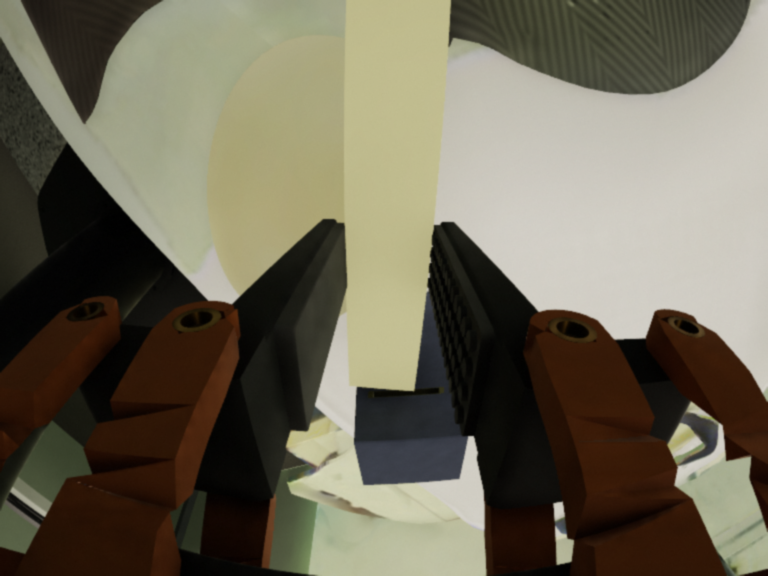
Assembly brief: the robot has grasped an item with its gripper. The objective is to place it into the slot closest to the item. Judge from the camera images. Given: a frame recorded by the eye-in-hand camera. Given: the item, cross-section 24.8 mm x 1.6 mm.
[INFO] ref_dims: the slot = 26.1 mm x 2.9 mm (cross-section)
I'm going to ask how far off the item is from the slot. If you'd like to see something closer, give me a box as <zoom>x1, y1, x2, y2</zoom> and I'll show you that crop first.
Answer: <zoom>180, 140, 540, 500</zoom>
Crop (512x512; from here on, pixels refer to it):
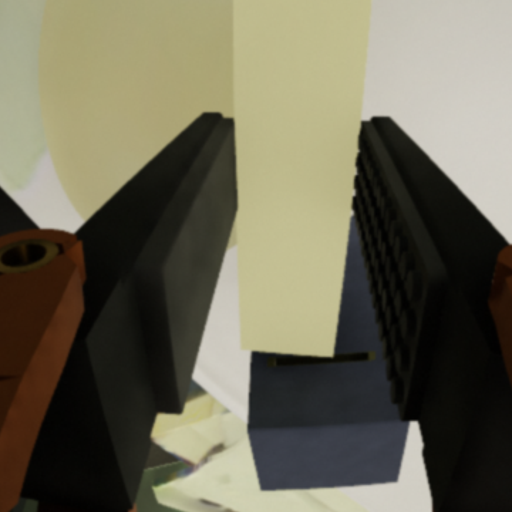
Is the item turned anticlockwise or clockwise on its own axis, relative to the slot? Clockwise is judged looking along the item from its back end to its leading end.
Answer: clockwise
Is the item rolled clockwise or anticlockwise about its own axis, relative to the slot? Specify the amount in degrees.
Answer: clockwise, 6°
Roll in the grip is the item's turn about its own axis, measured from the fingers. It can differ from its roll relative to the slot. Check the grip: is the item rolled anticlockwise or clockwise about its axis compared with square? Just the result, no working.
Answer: clockwise
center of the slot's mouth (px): (321, 359)
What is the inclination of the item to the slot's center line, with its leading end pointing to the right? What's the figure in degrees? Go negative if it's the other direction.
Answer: -5
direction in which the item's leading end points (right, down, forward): [-0.03, 0.84, 0.54]
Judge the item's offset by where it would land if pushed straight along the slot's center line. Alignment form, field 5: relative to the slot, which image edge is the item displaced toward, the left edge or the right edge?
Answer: Left edge
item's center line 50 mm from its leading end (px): (294, 192)
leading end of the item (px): (286, 352)
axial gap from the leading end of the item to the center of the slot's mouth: 5.3 mm
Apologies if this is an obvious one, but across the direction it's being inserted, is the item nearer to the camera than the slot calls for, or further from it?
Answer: nearer
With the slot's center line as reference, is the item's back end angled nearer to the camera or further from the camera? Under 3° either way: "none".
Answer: none
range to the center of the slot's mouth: 14.9 cm
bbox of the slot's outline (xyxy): [274, 352, 369, 365]
